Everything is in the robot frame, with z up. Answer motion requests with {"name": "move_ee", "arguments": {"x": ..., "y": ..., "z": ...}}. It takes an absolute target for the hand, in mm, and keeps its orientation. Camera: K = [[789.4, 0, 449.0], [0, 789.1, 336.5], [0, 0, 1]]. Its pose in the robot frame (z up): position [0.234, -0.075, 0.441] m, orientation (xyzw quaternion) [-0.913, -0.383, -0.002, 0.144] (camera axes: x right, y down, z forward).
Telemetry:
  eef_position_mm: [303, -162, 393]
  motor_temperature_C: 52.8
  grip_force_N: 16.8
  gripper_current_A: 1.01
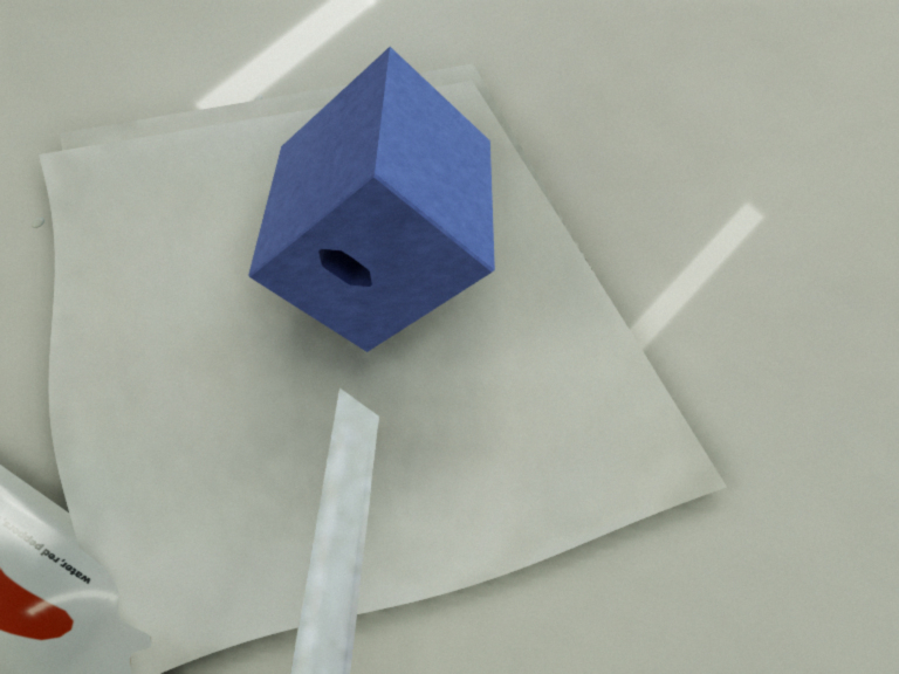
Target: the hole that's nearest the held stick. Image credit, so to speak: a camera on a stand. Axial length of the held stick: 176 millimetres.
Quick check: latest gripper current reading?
1.01 A

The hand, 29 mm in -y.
{"name": "move_ee", "arguments": {"x": 303, "y": -191, "z": 393}}

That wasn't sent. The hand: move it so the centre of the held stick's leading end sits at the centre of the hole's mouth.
{"name": "move_ee", "arguments": {"x": 281, "y": -145, "z": 380}}
